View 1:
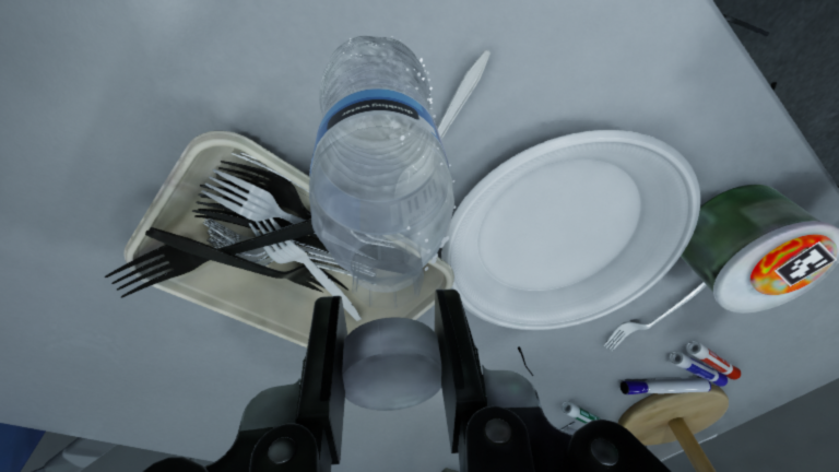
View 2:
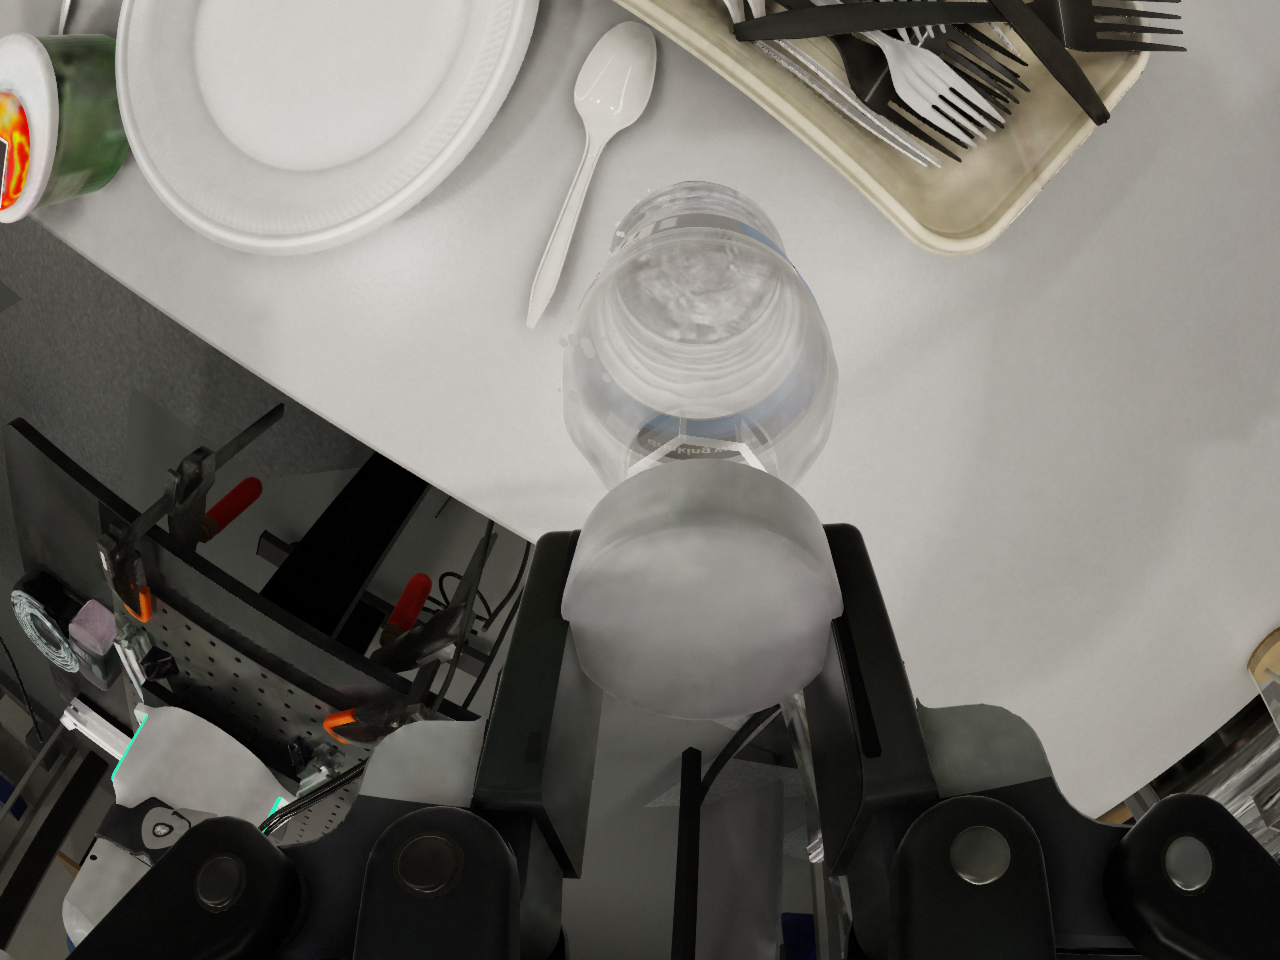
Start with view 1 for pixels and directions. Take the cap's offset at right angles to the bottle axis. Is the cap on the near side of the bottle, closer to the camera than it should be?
No
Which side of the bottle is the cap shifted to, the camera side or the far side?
The far side, 5 mm.
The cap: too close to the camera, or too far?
Too far
